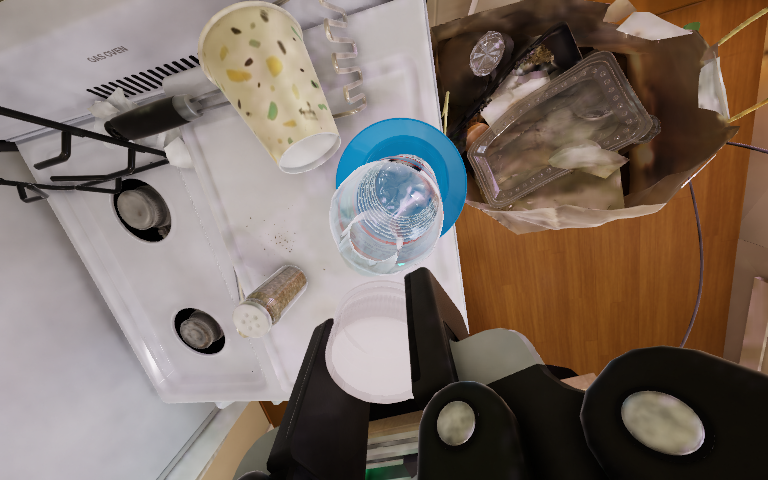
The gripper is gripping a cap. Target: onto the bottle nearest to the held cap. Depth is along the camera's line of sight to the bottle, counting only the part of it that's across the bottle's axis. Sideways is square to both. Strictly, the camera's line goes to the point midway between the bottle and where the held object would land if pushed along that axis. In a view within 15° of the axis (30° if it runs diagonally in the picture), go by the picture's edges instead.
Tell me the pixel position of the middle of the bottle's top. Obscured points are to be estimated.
(368, 249)

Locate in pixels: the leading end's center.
(384, 324)

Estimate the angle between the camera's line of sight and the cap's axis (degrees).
38°

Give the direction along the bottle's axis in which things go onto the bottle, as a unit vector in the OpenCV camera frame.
[0.15, -0.33, 0.93]

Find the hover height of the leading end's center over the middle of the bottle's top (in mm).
35.6 mm

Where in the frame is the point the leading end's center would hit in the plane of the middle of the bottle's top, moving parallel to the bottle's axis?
(397, 270)

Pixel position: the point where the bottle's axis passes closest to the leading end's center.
(342, 294)

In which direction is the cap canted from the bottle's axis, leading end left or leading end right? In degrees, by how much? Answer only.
Left, 6°

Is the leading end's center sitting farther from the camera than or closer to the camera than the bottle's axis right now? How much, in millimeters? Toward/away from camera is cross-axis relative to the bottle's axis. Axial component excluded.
Farther, 3.9 mm

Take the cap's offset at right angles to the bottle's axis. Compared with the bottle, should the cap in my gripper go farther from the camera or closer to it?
It should go closer to the camera.
